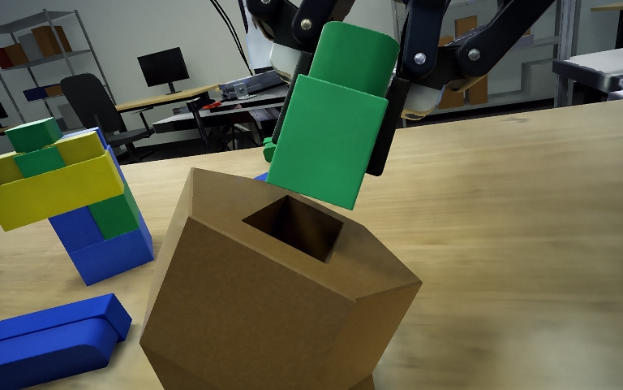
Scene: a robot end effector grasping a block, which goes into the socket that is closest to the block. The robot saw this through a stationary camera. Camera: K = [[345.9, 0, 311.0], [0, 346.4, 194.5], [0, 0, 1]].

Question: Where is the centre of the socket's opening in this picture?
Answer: (303, 221)

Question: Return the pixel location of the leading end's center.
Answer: (317, 193)

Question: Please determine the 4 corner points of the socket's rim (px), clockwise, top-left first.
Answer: (240, 220), (287, 194), (344, 222), (328, 265)

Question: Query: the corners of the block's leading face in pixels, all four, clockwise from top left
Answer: (264, 182), (294, 182), (352, 200), (352, 210)

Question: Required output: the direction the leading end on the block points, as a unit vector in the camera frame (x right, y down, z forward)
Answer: [-0.30, 0.95, 0.07]

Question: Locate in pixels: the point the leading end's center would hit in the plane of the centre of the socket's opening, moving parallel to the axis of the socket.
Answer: (305, 219)

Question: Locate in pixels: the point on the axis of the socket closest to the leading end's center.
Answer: (315, 194)

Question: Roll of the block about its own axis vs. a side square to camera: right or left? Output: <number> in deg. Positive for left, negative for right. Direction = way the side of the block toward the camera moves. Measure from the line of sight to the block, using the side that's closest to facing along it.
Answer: 5

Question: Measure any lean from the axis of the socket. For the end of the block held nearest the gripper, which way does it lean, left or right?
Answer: left

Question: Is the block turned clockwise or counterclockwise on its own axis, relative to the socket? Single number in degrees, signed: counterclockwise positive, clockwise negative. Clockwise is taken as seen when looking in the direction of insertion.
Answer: 1

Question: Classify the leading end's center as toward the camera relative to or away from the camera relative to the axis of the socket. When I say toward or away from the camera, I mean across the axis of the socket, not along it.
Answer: away

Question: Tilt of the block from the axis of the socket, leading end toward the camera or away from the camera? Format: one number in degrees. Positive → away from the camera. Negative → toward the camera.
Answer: -7

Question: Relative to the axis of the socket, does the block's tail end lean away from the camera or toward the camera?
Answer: away
